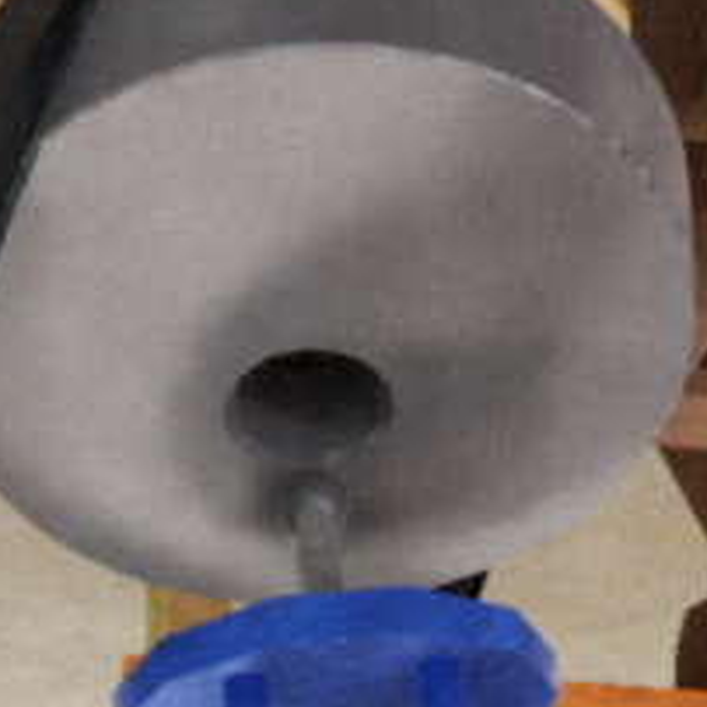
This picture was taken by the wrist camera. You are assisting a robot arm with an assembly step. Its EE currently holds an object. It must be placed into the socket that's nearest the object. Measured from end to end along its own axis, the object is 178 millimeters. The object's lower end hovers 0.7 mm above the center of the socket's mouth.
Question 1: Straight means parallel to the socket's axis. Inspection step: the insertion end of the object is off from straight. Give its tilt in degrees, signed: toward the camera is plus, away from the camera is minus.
3.5°
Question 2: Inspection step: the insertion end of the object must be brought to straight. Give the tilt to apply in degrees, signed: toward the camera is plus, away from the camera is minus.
-3.5°
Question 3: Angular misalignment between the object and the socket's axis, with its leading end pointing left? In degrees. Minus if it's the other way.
4.2
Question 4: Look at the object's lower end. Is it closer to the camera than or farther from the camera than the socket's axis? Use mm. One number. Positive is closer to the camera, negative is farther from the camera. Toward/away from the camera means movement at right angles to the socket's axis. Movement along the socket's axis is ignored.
-9
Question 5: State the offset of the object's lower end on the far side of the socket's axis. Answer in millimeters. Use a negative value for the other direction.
9
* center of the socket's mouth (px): [309, 413]
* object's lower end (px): [312, 473]
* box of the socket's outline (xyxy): [230, 353, 389, 465]
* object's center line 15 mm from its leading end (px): [322, 595]
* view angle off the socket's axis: 52.0 degrees
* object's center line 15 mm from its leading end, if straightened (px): [313, 591]
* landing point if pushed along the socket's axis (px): [312, 468]
